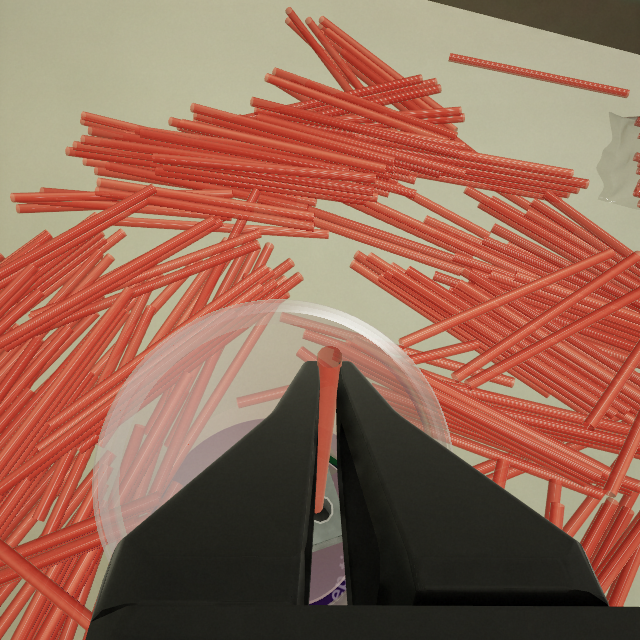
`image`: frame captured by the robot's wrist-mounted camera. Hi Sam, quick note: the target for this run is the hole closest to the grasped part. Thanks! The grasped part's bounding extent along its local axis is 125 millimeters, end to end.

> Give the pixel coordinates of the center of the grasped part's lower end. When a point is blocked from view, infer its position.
(316, 506)

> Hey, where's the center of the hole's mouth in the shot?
(320, 509)

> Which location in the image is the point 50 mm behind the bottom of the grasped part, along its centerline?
(319, 466)

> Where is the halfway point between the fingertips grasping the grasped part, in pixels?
(327, 382)

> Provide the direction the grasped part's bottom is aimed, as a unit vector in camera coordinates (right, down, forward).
[-0.03, 0.53, 0.85]

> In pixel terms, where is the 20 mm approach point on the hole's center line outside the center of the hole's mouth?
(321, 500)

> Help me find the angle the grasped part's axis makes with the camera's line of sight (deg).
14 degrees

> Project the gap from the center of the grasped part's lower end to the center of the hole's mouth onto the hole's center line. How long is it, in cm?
Unclear when looking along the axis: roughly 0 to 2.2 cm. A look from the side would help.

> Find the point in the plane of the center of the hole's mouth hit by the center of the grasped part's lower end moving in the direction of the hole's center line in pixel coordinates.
(315, 509)

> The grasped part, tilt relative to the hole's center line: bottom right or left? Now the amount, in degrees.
0 degrees

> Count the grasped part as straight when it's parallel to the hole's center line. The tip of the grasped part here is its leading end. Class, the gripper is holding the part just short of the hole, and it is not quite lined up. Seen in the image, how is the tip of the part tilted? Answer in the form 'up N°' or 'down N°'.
down 5°

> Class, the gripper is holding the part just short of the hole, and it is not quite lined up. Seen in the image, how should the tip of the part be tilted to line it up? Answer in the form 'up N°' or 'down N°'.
up 5°
